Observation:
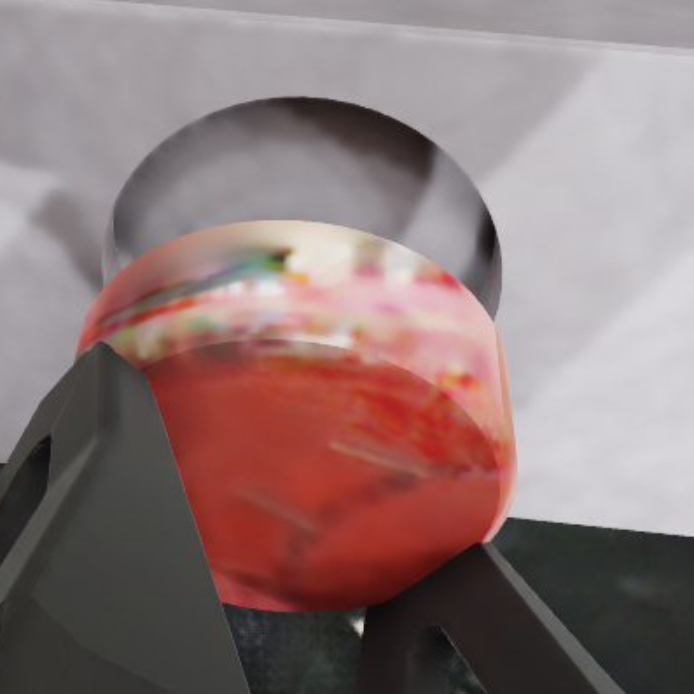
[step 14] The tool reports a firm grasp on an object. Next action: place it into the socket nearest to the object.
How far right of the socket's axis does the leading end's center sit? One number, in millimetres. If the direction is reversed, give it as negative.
-0.5
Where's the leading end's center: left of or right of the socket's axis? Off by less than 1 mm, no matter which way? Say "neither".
neither
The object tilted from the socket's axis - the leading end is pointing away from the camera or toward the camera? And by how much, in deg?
toward, 12°
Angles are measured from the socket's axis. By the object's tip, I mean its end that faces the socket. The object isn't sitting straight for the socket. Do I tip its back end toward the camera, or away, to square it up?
Toward
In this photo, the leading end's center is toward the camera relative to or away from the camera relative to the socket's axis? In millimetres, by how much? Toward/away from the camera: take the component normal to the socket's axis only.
toward, 0.4 mm
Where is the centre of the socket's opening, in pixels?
(299, 277)
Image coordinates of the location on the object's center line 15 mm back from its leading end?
(284, 466)
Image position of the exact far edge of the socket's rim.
(289, 438)
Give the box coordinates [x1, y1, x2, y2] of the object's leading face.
[84, 212, 500, 498]
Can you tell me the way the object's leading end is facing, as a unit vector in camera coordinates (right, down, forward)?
[0.10, -0.59, 0.80]
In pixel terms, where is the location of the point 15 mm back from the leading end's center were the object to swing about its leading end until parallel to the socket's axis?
(285, 445)
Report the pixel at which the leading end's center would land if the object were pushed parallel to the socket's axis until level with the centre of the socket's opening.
(295, 274)
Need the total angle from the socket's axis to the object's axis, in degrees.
12°
